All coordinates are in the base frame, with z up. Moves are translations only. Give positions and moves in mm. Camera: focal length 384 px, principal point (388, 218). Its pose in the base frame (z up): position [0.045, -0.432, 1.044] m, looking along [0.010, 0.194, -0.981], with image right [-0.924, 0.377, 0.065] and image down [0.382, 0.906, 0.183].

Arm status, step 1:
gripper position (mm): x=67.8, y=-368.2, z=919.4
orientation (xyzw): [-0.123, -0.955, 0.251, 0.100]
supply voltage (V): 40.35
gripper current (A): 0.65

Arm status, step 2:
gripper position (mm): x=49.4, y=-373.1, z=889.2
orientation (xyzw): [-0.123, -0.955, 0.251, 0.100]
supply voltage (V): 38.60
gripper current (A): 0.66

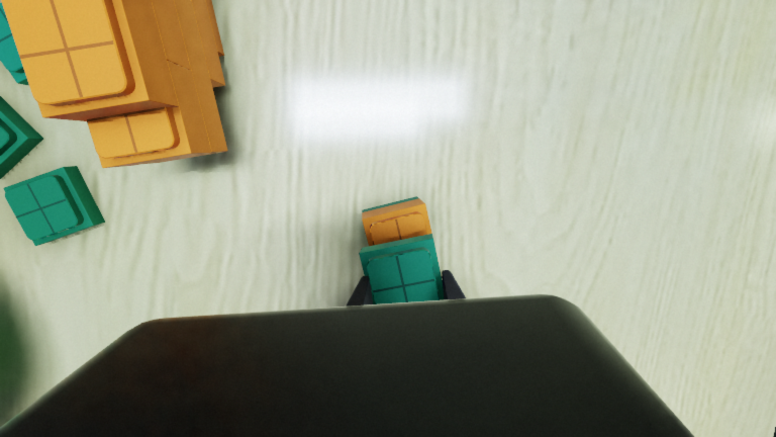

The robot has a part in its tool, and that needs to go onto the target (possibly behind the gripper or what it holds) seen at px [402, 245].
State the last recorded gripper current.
0.66 A
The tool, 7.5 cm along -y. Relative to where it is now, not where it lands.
x=0.0, y=-75.0, z=0.0
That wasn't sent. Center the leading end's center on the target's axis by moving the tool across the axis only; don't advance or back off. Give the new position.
x=45.2, y=-381.8, z=889.2
